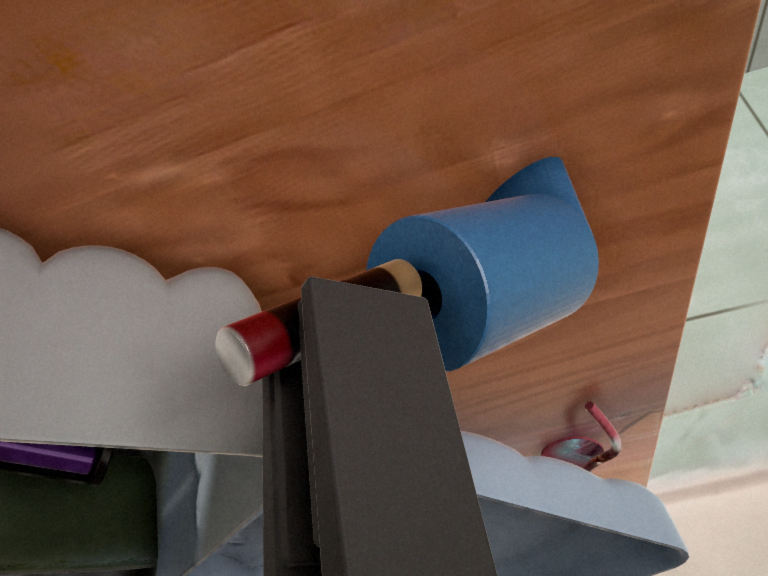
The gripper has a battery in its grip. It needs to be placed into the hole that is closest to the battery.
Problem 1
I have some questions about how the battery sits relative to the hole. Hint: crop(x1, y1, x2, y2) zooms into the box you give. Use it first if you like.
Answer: crop(330, 200, 500, 370)
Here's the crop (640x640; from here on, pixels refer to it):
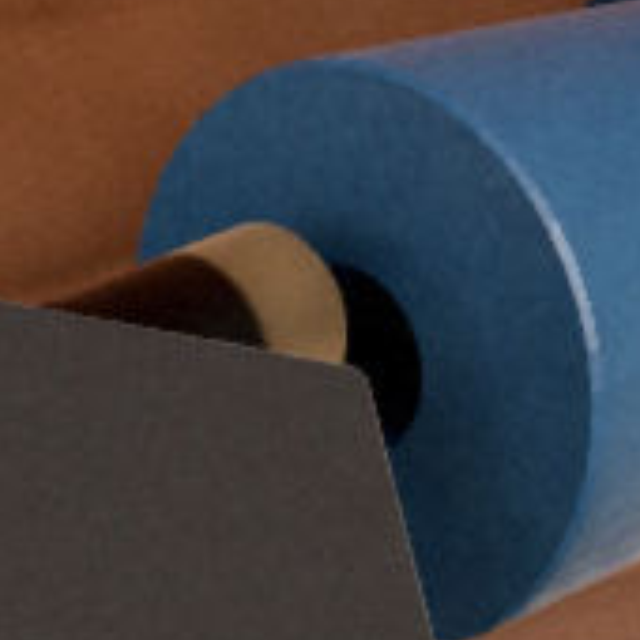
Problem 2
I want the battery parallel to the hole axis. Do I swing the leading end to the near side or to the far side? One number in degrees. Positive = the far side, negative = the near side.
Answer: +2
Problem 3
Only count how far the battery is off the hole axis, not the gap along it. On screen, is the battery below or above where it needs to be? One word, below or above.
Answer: above
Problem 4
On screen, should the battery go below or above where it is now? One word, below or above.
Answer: below
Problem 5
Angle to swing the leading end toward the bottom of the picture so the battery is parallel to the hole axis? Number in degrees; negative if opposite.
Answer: +5
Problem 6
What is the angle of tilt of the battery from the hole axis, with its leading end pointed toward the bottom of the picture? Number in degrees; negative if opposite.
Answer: -5
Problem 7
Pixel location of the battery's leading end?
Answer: (296, 303)
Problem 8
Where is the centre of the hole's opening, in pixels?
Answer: (343, 361)
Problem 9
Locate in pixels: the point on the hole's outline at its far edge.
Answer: (275, 381)
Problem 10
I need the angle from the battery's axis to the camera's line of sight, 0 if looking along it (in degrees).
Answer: 45 degrees
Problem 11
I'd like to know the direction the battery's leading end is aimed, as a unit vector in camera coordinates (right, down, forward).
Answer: [0.67, -0.29, 0.68]
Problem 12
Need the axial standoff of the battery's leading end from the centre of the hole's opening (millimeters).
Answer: 3.0 mm
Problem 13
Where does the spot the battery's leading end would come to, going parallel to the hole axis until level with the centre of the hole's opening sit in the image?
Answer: (331, 292)
